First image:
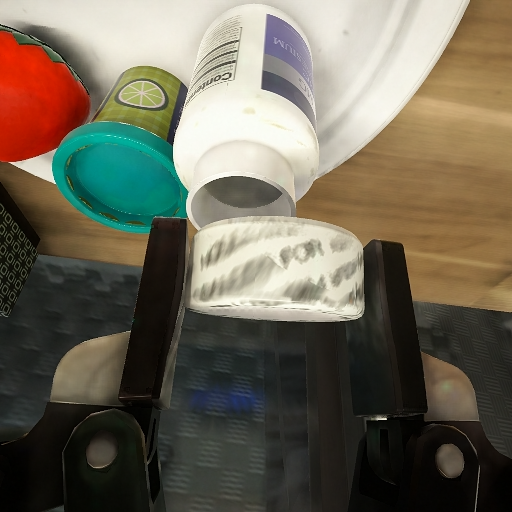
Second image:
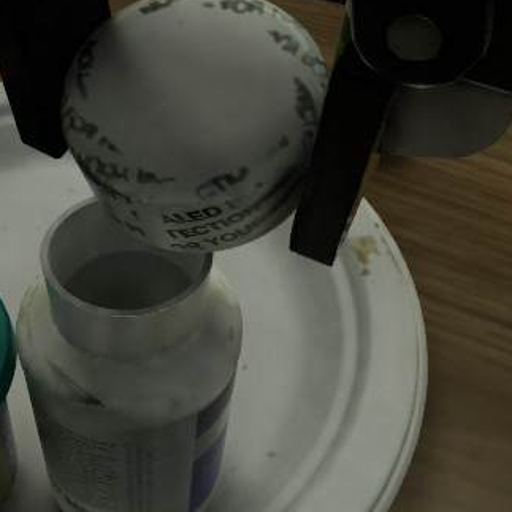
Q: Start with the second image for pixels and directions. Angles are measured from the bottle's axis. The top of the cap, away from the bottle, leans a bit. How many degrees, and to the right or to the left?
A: 8° to the left
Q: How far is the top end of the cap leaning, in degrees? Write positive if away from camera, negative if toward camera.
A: -20°
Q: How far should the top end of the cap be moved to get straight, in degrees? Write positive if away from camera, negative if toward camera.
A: +20°
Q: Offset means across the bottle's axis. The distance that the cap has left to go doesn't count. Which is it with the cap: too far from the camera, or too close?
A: Too far from the camera, 6 mm.
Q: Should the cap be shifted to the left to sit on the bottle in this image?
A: Yes
